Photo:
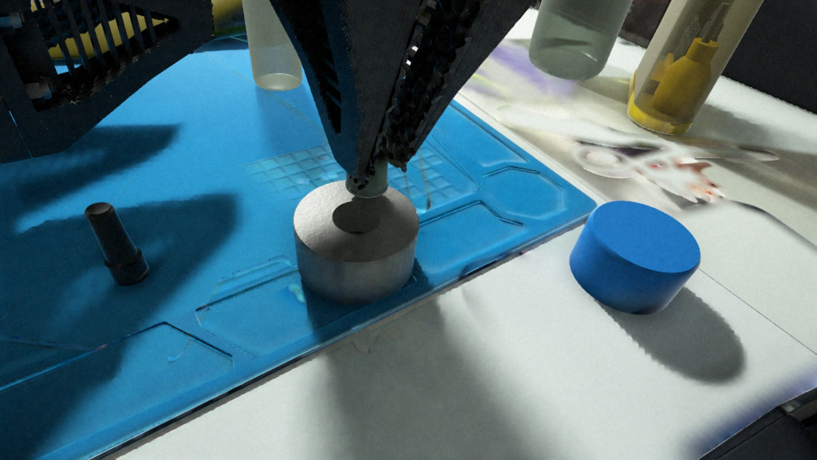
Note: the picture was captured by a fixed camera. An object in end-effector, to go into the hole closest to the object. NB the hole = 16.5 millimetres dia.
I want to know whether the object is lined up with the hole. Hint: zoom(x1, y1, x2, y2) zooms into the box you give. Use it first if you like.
zoom(300, 140, 430, 270)
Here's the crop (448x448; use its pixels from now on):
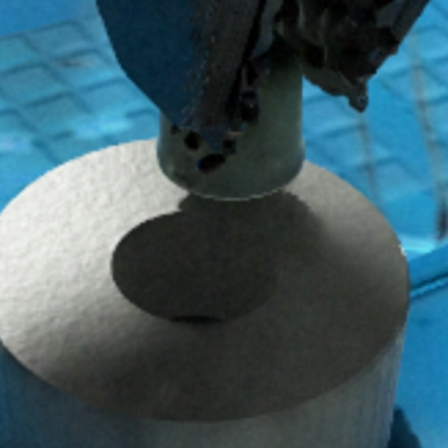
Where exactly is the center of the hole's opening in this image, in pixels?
[197, 265]
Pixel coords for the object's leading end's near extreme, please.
[230, 200]
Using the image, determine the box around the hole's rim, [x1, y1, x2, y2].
[111, 211, 282, 323]
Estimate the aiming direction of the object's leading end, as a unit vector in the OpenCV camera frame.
[-0.06, 0.77, 0.64]
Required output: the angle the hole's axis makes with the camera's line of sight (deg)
48°
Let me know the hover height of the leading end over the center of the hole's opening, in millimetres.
5 mm
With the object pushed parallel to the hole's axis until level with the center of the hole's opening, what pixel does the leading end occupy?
[229, 192]
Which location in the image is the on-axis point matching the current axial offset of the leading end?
[197, 228]
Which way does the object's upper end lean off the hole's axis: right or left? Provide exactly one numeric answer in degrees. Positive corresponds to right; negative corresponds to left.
-2
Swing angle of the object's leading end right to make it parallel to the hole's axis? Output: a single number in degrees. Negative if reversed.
-2
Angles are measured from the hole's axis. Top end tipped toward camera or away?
away
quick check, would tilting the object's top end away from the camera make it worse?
yes
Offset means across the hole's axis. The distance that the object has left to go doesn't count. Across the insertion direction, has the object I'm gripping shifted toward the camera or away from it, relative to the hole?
It has shifted away from the camera.
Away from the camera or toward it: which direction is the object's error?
Away from the camera.
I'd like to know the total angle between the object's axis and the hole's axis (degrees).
4°
